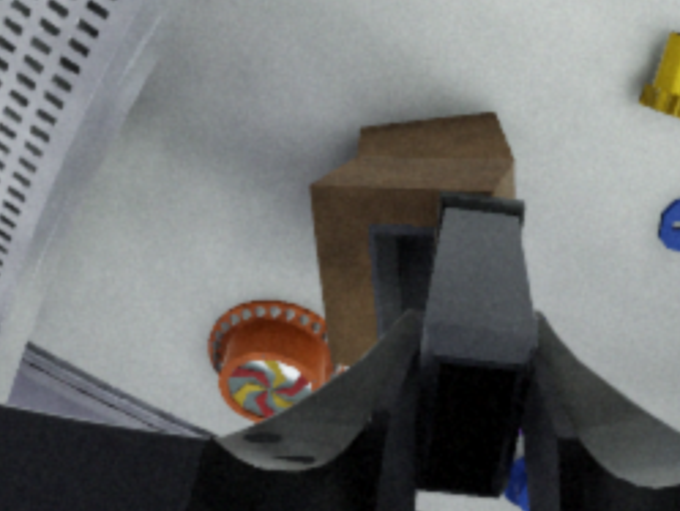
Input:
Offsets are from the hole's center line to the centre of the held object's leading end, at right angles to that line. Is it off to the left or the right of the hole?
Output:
right
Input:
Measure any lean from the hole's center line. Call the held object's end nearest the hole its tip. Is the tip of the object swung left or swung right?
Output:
It's swung left.
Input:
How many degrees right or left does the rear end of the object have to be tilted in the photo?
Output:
12° left.
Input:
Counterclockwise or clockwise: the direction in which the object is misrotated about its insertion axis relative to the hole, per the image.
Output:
clockwise
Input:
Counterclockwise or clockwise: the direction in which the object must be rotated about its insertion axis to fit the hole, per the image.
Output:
counterclockwise
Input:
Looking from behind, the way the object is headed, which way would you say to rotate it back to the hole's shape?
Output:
Counterclockwise.
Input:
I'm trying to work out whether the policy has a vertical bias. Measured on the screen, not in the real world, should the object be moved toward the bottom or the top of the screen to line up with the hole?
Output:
Bottom
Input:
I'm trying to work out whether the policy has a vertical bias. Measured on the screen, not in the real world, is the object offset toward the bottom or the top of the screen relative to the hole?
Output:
Top
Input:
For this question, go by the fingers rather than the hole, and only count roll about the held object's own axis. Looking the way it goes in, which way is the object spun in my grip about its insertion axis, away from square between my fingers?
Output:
Clockwise
